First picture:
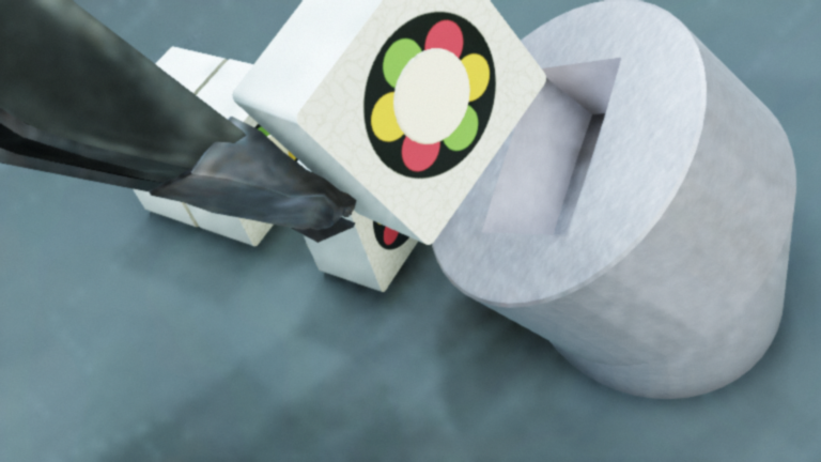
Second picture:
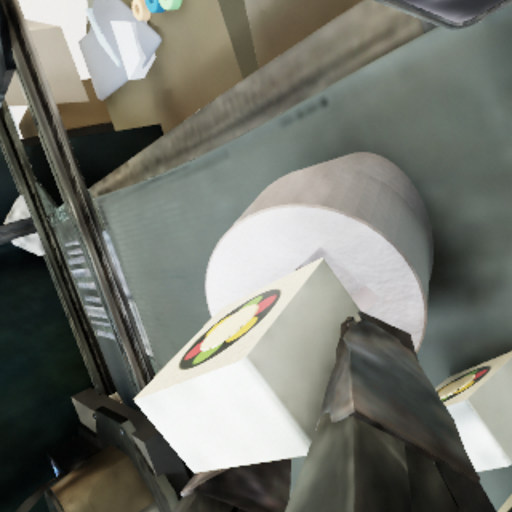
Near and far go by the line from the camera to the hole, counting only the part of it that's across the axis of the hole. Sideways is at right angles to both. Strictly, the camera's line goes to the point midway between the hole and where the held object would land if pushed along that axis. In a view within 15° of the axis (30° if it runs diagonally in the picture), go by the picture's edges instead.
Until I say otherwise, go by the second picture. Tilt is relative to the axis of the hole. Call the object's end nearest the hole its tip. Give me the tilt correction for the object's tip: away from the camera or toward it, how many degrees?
Away from the camera, 6°
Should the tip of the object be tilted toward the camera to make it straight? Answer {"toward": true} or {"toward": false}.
{"toward": false}
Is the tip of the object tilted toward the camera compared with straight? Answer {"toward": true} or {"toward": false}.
{"toward": true}
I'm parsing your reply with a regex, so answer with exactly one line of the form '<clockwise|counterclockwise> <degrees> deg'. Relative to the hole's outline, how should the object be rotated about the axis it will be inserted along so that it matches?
counterclockwise 13 deg
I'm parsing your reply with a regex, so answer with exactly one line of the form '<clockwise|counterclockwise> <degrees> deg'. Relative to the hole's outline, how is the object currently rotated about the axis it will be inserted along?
clockwise 13 deg
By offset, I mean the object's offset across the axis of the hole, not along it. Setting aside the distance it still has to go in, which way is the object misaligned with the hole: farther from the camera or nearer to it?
Nearer
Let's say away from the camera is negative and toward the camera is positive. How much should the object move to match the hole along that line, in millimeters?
-20.5 mm
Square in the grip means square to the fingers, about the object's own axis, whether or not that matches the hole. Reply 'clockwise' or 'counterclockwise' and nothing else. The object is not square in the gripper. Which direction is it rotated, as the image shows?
clockwise
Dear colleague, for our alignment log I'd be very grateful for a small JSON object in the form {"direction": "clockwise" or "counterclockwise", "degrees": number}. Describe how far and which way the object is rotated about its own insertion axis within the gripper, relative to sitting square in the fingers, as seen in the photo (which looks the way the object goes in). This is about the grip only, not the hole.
{"direction": "clockwise", "degrees": 11}
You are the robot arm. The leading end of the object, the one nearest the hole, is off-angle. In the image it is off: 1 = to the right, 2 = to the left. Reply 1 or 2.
1
